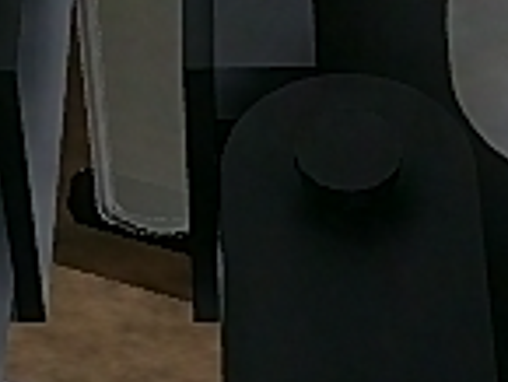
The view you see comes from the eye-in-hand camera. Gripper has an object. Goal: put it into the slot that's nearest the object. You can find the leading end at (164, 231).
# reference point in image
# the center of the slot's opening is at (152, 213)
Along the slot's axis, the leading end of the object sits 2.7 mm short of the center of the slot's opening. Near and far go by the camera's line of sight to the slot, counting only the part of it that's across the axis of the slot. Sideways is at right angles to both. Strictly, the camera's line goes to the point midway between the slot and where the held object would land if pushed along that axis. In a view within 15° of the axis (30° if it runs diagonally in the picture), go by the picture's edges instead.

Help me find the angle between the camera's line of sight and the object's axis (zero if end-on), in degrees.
27
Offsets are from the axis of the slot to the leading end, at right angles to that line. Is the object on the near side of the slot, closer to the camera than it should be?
Yes
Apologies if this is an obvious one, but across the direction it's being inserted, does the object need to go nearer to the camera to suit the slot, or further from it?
further
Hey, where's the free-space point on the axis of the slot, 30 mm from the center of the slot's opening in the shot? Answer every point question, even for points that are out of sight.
(267, 11)
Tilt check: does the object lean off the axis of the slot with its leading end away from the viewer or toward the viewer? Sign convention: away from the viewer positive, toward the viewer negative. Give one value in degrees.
14
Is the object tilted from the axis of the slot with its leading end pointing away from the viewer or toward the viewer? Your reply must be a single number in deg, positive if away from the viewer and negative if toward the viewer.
14
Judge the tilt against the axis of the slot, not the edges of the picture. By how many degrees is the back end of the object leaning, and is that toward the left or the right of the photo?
15°, toward the left.
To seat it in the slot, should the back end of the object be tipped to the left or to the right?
right
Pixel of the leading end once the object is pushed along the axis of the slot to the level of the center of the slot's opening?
(154, 247)
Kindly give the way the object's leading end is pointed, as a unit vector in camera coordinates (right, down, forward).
[0.11, 0.50, 0.86]
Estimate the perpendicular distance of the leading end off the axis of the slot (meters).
0.0035
